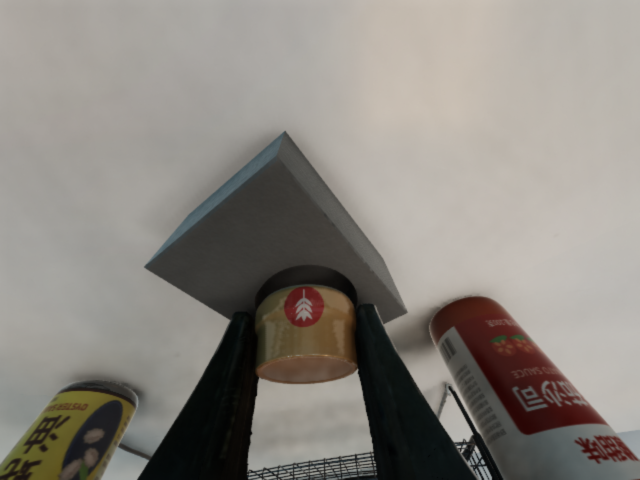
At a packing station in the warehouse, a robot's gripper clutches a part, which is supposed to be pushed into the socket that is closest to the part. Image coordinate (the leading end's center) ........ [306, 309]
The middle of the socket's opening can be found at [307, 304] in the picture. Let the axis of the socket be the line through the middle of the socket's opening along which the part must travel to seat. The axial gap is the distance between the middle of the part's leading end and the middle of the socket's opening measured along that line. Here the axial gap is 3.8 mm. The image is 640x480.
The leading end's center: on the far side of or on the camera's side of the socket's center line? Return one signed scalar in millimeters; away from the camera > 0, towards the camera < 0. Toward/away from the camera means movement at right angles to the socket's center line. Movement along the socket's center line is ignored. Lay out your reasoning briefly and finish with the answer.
Leading end at [306, 309], socket at [307, 304]
Gap along the axis ≈ 3.8 mm
Pushed straight in, it lands at [306, 301]
Its miss has a component of 2.8 px towards the camera
Scale that way ≈ 1.71 px/mm
Offset = 2.8 / 1.71 = 1.6 mm
=> -1.6

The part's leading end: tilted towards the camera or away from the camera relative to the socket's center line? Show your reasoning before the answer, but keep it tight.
If it were straight, the part would be seen about 51° from end-on
It's seen about 63° from end-on
Its rear end leans 63 - 51 = 12° away from the camera, so its leading end points towards the camera
=> towards
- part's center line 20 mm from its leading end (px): [307, 367]
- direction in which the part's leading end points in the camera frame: [-0.05, -0.72, 0.69]
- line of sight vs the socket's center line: 50°
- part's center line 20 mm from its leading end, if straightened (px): [307, 362]
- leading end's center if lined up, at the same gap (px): [307, 312]
